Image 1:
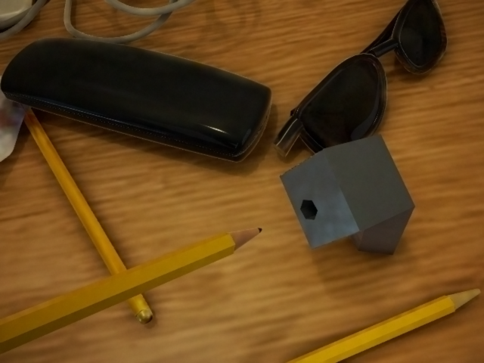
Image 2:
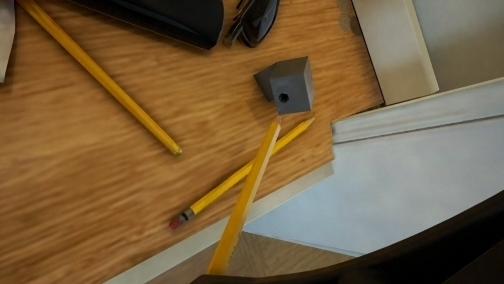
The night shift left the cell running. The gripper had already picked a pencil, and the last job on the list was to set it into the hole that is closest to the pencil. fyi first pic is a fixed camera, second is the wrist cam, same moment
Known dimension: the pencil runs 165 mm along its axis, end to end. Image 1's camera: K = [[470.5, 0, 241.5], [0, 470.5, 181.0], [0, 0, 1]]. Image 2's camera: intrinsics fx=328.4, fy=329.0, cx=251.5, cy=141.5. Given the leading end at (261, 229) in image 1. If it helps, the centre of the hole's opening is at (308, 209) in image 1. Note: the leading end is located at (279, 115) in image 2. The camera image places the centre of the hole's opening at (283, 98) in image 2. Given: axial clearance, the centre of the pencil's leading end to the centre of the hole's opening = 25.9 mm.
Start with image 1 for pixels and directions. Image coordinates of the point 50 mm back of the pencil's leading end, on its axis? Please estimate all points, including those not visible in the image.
(126, 284)

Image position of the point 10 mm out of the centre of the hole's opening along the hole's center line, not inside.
(290, 216)

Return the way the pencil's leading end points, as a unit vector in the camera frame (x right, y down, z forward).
[0.77, -0.24, 0.59]

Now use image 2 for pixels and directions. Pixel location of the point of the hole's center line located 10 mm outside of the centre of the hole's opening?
(281, 104)

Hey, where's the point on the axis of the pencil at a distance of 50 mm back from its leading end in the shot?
(261, 159)

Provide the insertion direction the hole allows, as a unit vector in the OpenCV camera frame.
[0.24, -0.56, 0.79]

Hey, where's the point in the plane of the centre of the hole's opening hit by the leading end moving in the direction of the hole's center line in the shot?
(285, 98)

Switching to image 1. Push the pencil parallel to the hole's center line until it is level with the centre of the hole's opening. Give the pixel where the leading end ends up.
(311, 210)

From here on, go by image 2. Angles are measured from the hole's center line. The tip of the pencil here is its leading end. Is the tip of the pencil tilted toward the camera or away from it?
toward

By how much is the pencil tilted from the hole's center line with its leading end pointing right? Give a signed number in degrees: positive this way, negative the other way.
2

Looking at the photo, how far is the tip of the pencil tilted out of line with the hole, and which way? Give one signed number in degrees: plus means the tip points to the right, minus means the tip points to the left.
2°
